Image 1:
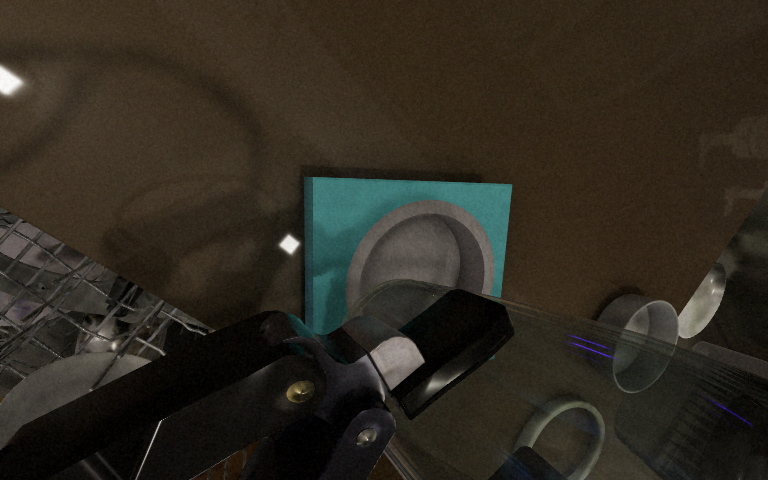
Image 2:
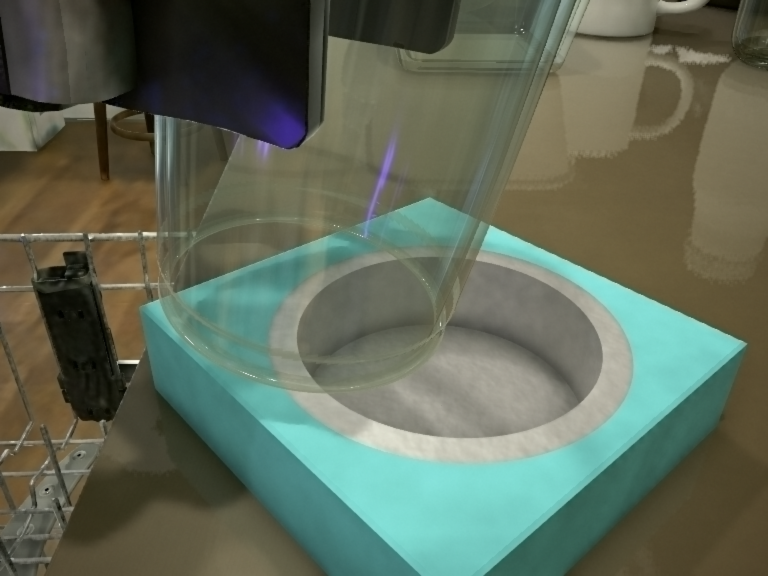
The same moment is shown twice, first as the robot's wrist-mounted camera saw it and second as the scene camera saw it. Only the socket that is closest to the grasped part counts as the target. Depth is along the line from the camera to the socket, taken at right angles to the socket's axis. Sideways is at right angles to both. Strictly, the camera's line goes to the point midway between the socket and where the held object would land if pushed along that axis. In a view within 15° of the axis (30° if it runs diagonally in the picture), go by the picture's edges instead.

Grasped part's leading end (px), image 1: (395, 346)
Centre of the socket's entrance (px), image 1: (426, 283)
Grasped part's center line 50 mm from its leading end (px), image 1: (475, 395)
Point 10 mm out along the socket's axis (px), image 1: (436, 289)
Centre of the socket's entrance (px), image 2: (448, 330)
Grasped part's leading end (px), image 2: (306, 294)
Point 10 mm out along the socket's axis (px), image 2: (451, 295)
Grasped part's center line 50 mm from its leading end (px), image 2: (348, 81)
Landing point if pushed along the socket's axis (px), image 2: (308, 332)
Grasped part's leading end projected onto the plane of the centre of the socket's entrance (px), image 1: (386, 336)

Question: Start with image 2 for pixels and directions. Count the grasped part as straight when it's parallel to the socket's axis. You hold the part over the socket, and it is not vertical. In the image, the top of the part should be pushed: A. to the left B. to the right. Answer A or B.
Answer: A

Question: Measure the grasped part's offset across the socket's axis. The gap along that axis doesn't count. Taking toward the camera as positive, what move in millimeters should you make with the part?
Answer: -1.9 mm

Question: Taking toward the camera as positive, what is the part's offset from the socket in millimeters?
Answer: 1.9 mm

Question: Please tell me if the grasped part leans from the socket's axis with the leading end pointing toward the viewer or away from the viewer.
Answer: Away

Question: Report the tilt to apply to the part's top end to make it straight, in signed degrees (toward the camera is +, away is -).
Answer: -3°

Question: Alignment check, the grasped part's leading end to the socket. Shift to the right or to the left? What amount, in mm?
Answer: Right, 32.9 mm

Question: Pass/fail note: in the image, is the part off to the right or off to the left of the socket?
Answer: Off to the left
